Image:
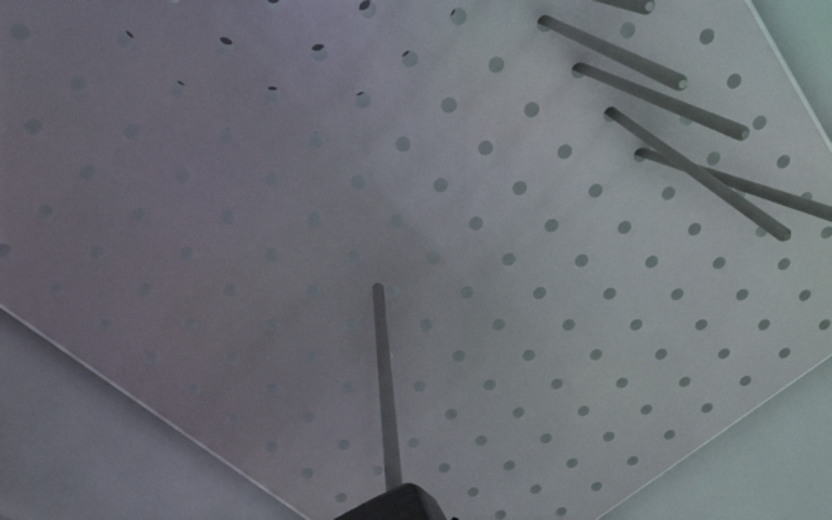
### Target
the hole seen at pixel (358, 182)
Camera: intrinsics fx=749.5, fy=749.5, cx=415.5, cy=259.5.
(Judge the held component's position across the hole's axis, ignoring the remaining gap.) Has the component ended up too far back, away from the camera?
Yes
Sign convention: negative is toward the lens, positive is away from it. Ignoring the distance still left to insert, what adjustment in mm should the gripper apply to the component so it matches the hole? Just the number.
-8.6
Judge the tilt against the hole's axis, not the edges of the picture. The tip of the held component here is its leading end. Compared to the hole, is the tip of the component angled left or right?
Right.
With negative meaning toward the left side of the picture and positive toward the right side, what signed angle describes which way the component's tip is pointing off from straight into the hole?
+5°
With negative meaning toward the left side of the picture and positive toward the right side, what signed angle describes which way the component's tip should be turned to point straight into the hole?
-5°
